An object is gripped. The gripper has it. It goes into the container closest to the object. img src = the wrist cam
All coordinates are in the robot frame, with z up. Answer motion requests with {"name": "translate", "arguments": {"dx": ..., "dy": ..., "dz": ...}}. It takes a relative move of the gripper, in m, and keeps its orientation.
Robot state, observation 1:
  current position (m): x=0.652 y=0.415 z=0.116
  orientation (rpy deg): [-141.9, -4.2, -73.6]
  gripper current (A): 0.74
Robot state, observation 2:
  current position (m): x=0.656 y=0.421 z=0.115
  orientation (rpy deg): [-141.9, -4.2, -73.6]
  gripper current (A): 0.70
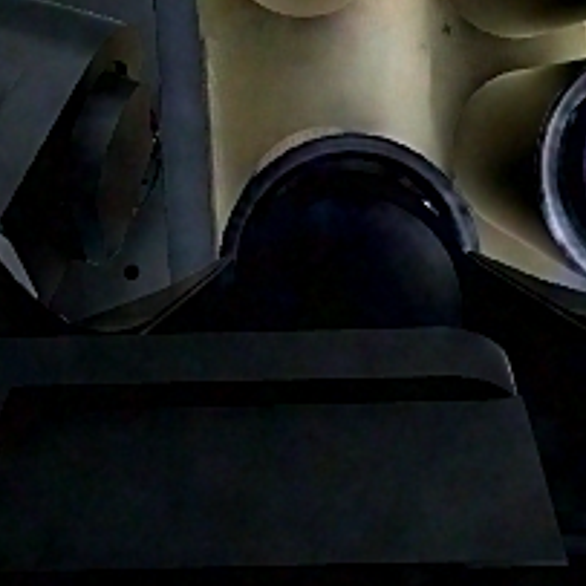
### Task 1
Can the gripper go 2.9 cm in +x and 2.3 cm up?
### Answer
{"name": "translate", "arguments": {"dx": 0.029, "dy": 0.000, "dz": 0.023}}

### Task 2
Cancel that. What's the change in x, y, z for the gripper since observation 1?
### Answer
x=0.004 y=0.006 z=-0.001
